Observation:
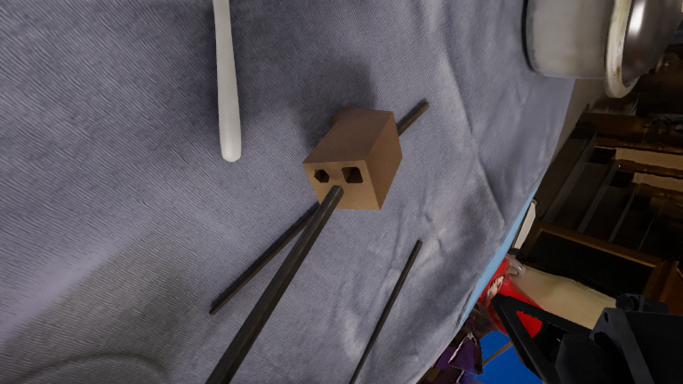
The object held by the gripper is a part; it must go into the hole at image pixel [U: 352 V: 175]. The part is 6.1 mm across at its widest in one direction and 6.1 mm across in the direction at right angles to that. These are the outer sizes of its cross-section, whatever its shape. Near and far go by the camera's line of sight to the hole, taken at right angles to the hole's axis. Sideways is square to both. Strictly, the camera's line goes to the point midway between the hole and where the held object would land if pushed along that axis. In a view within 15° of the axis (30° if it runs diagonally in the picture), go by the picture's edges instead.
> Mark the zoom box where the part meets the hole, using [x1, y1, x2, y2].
[290, 130, 390, 230]
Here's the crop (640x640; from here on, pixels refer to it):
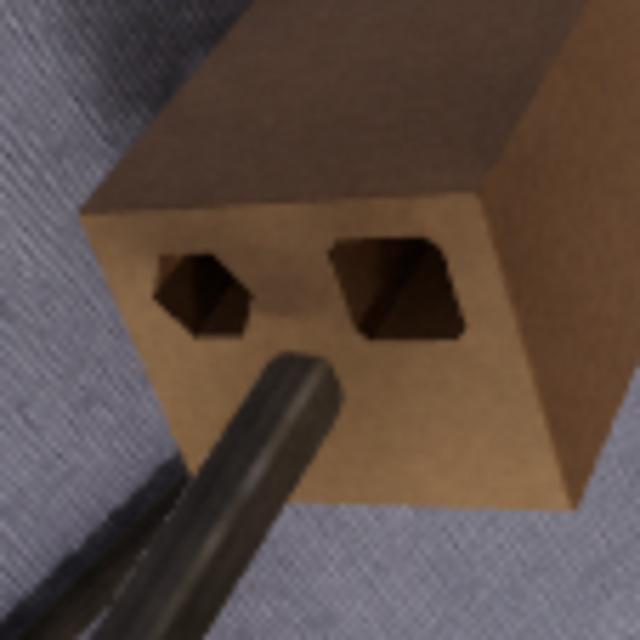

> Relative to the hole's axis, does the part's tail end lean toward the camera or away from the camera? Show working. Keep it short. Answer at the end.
Leading end at (315, 369)
20 mm back along its center line: (208, 541)
If it were straight, that would be at (219, 525)
The difference has a component of 20.8 px away from the camera
At about 7.88 px/mm, that's 20.8 / 7.88 = 2.6 mm
Its tail end leans asin(2.6 / 20) = 7° that way, so its leading end points toward the camera
=> Away

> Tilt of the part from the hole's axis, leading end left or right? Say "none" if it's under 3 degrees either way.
none

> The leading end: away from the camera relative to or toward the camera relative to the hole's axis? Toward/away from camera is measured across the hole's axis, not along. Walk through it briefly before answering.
Leading end at (315, 369), hole at (397, 290)
Gap along the axis ≈ 6.4 mm
Pushed straight in, it lands at (342, 325)
Its miss has a component of 58.5 px away from the camera
Scale that way ≈ 8.38 px/mm
Offset = 58.5 / 8.38 = 7.0 mm
=> Away

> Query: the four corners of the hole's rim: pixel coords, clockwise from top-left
(323, 240), (437, 235), (470, 340), (358, 341)

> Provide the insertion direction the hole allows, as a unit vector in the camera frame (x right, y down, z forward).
[0.37, -0.62, 0.69]

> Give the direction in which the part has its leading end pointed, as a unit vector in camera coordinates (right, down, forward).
[0.42, -0.69, 0.59]
